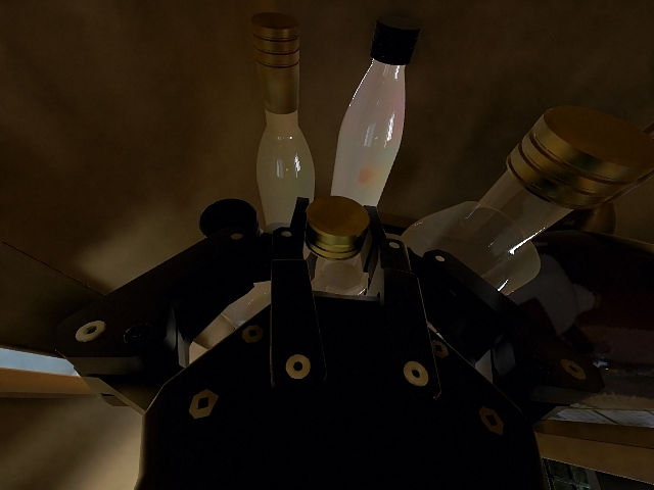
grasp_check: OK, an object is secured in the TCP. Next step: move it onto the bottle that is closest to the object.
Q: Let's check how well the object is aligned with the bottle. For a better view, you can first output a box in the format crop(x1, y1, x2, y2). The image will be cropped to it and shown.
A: crop(240, 150, 410, 320)
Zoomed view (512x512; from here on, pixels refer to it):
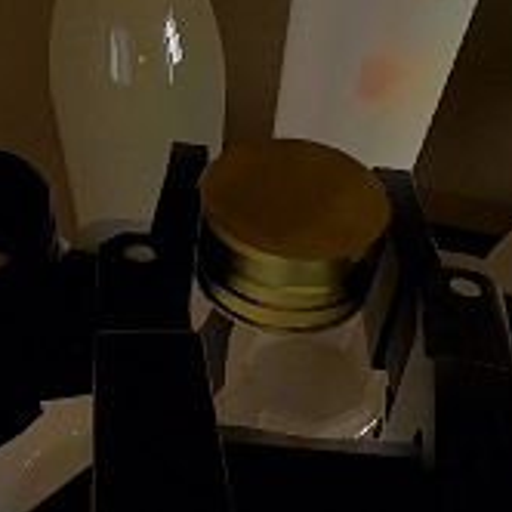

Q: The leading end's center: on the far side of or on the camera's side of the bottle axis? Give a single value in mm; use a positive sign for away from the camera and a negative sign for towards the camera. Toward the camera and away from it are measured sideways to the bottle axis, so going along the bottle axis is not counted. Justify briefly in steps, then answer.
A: Leading end at [282, 265], bottle at [314, 355]
Gap along the axis ≈ 6.5 mm
Pushed straight on, it lands at [279, 284]
Its miss has a component of 59.7 px away from the camera
Scale that way ≈ 4.43 px/mm
Offset = 59.7 / 4.43 = 13.5 mm
So: 13.5

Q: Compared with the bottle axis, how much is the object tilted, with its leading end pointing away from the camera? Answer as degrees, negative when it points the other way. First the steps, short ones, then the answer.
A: Leading end at [282, 265]
10 mm back along its center line: [290, 226]
If it were straight, that would be at [289, 233]
The difference has a component of 6.8 px away from the camera
At about 4.38 px/mm, that's 6.8 / 4.38 = 1.6 mm
Its top leans asin(1.6 / 10) = 9° that way, so its leading end points towards the camera
So: -9

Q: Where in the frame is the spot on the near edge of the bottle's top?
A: [296, 435]

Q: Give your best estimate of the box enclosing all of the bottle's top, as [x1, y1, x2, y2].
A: [227, 283, 400, 437]

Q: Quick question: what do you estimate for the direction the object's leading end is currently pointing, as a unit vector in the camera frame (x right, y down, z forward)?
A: [-0.11, 0.67, 0.73]
